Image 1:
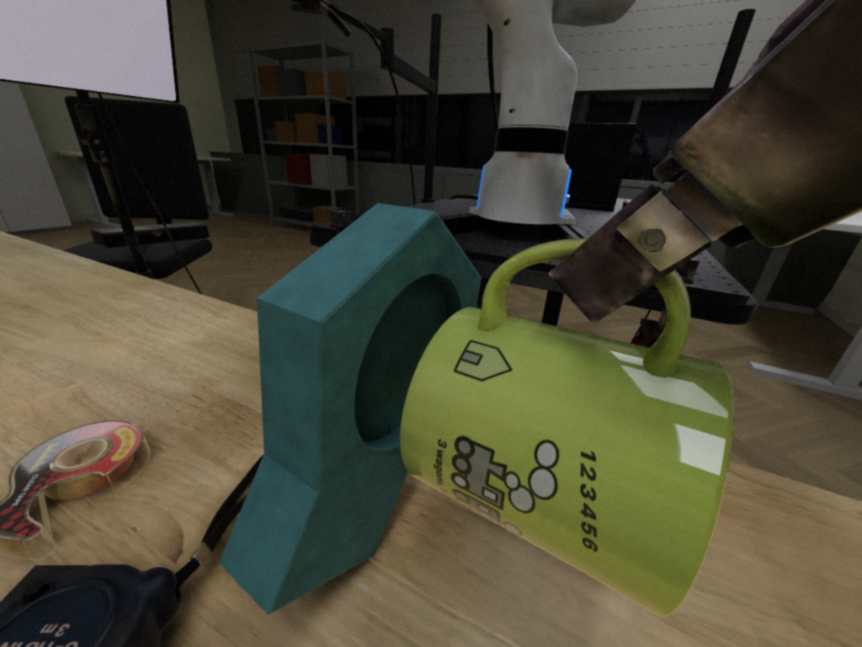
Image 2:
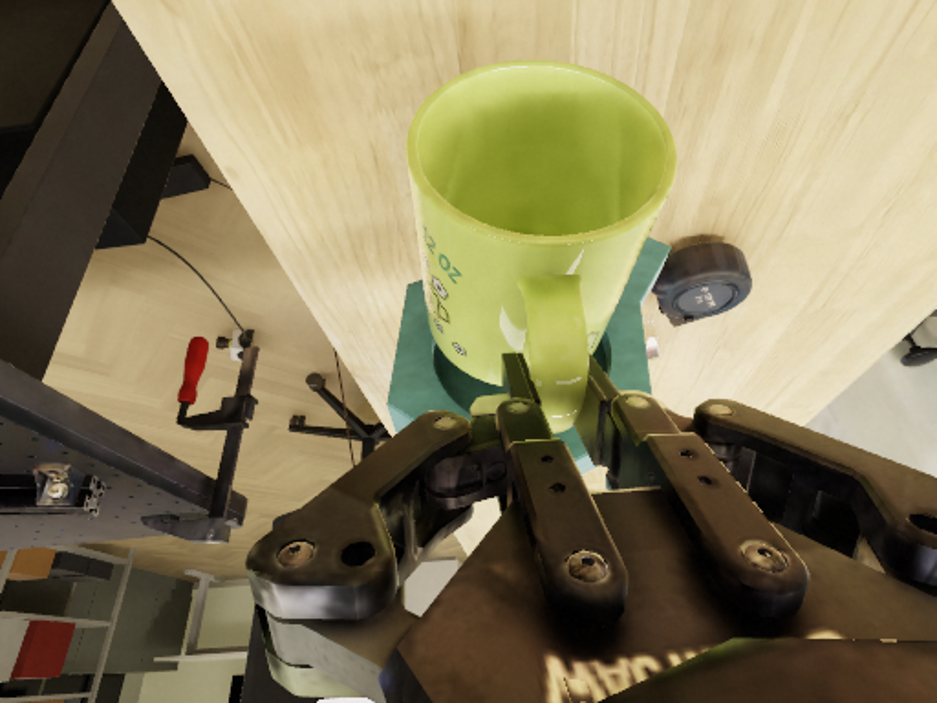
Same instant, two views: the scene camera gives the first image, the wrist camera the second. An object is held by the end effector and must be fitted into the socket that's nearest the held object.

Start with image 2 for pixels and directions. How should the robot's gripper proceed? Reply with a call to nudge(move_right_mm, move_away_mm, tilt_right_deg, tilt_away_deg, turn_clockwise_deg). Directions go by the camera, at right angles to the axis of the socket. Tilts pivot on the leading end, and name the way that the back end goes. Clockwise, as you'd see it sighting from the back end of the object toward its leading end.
nudge(5.2, -9.5, -1, 2, 0)
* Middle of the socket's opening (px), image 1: [418, 363]
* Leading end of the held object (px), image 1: [451, 390]
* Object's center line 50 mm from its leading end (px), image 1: [555, 431]
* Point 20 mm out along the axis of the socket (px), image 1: [454, 377]
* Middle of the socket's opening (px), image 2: [521, 346]
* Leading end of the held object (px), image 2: [515, 308]
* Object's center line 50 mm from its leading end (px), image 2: [526, 237]
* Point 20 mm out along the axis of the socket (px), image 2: [524, 323]
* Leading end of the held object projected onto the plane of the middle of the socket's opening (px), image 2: [512, 329]
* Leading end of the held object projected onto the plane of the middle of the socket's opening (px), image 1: [421, 378]
